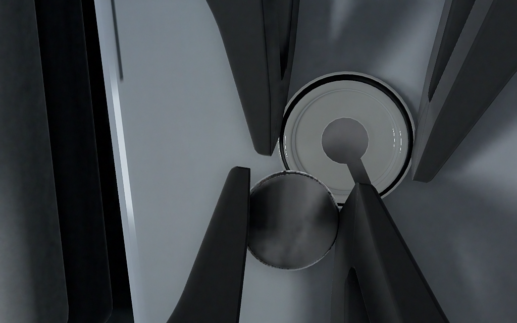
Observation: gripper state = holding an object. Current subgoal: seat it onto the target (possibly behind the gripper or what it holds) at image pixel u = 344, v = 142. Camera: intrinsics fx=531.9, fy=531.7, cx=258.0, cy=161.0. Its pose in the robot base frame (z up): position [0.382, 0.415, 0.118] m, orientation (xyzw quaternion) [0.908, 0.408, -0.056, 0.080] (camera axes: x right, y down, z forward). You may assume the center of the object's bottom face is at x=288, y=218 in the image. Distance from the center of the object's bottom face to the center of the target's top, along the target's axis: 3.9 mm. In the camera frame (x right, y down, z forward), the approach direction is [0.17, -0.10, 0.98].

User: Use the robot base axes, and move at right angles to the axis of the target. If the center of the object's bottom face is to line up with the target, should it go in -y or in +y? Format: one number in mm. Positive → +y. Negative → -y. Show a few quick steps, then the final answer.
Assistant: Move right ≈ 10.9 mm, along [0.67, 0.74, 0.00]
Move down in the image ≈ -15.3 mm, along [0.74, -0.67, 0.00]
y: 10.9 × 0.74 + -15.3 × -0.67 = 18.3 mm
So: 18.3
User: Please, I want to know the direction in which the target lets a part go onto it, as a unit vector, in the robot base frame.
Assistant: [0.00, 0.00, -1.00]
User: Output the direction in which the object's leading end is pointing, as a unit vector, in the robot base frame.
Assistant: [-0.16, -0.19, -0.97]
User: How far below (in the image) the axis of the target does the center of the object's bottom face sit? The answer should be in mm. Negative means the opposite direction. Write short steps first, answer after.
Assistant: Leading end at x=288, y=218, target at x=344, y=142
Gap along the axis ≈ 3.9 mm
Pushed straight on, it lands at x=290, y=215
Its miss has a component of 73.6 px down in the image
Scale that way ≈ 4.8 px/mm
Offset = 73.6 / 4.8 = 15.3 mm
So: 15.3
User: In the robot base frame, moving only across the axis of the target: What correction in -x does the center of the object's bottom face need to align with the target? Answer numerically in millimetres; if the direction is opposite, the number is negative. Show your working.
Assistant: Move right ≈ 10.9 mm, along [0.67, 0.74, 0.00]
Move down in the image ≈ -15.3 mm, along [0.74, -0.67, 0.00]
x: 10.9 × 0.67 + -15.3 × 0.74 = -4.0 mm
So: 4.0
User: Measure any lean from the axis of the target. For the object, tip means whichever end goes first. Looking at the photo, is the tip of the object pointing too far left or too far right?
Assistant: It's pointing too far left.
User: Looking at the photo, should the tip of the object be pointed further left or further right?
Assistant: It should be pointed further right.
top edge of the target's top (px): x=345, y=79
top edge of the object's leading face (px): x=288, y=169
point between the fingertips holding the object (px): x=296, y=190
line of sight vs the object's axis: 14°
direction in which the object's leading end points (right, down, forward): [-0.08, -0.09, 0.99]
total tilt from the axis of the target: 14°
